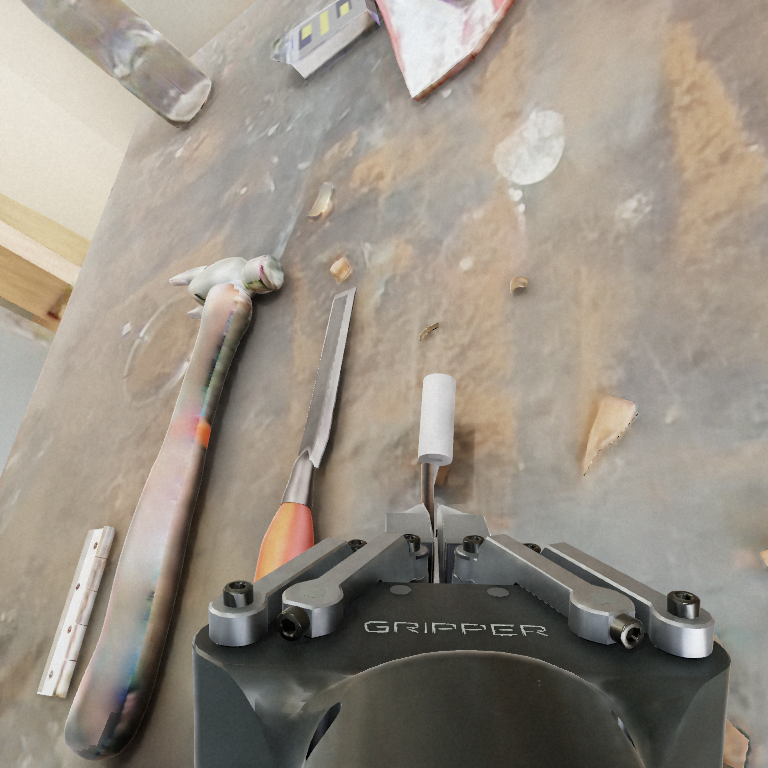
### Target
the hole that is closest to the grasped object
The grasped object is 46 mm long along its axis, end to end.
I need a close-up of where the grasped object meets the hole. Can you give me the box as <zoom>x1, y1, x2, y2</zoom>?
<zoom>370, 430, 480, 540</zoom>
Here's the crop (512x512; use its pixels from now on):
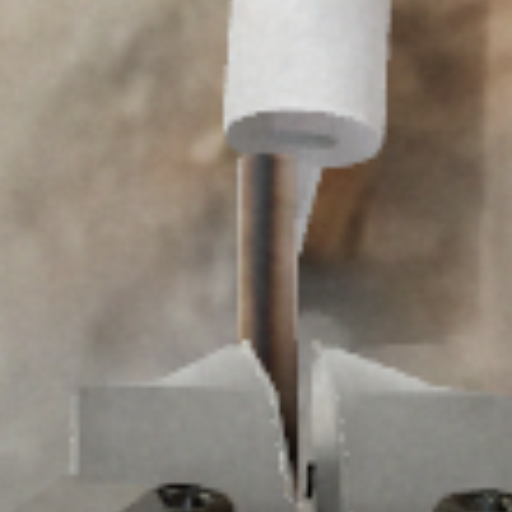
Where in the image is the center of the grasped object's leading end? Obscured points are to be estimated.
(267,157)
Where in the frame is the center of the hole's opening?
(302,139)
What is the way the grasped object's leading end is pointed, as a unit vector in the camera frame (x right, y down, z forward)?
[0.02, -0.88, 0.48]
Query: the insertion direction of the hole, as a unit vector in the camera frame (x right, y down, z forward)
[0.09, -0.88, 0.47]
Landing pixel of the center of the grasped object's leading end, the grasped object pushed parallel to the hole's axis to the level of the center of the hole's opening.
(270,114)
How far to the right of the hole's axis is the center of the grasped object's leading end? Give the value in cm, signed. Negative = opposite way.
-0.26
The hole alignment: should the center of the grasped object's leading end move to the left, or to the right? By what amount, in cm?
0.26 cm right
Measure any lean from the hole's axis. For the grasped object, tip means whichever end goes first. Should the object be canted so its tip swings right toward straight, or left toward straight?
Right
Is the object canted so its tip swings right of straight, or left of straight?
Left
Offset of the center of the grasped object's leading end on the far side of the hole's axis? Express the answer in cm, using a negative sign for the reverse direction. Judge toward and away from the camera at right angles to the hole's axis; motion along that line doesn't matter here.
-0.47
